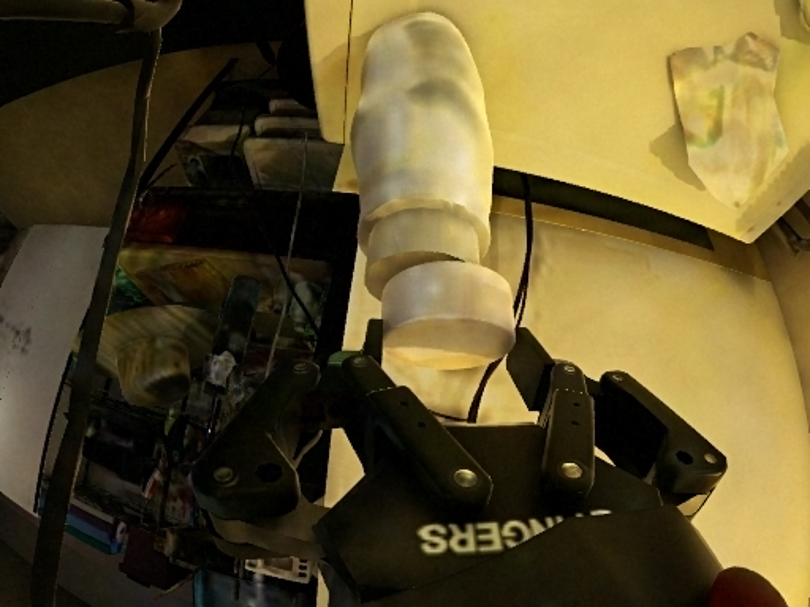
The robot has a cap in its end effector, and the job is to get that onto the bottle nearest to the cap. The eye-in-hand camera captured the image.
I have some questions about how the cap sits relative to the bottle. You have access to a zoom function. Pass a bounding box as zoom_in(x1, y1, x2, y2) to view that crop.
zoom_in(350, 160, 610, 420)
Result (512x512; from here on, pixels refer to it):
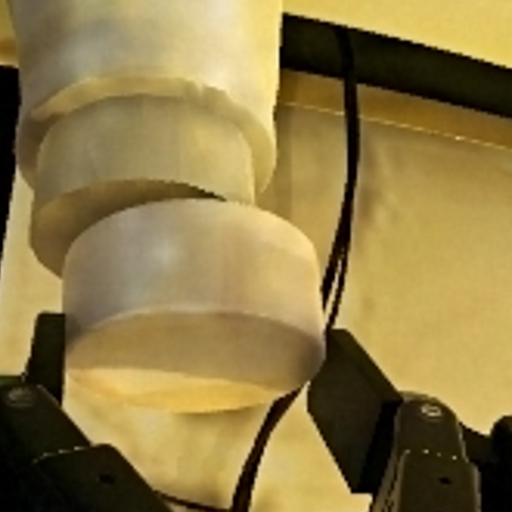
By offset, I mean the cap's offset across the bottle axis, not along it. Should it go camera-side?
Yes.
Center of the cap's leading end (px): (190, 269)
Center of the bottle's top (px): (143, 246)
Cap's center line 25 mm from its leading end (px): (192, 364)
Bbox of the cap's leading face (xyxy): [64, 195, 316, 324]
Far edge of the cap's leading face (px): (187, 324)
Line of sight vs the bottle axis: 59 degrees
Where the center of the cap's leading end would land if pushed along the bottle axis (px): (190, 257)
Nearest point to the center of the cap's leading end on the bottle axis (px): (143, 258)
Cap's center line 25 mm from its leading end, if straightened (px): (191, 365)
